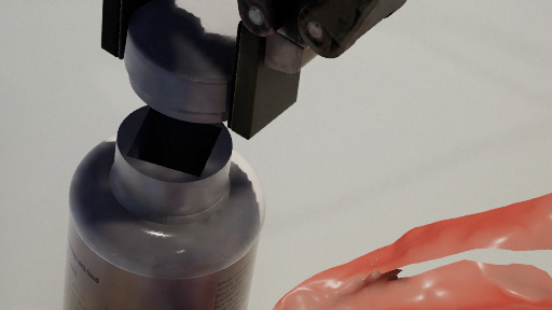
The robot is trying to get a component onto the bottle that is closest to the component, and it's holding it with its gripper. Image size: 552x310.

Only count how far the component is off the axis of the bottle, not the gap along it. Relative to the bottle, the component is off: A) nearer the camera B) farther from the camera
B
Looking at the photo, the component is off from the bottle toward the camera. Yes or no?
No
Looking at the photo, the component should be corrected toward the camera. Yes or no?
Yes
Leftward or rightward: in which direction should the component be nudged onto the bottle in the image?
Leftward
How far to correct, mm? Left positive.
3.4 mm
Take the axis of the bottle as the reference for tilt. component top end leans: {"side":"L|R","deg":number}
{"side":"R","deg":2}
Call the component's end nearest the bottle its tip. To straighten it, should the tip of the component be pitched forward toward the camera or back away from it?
The tip should be pitched back away from the camera.
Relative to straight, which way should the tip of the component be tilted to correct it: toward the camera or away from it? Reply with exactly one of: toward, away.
away
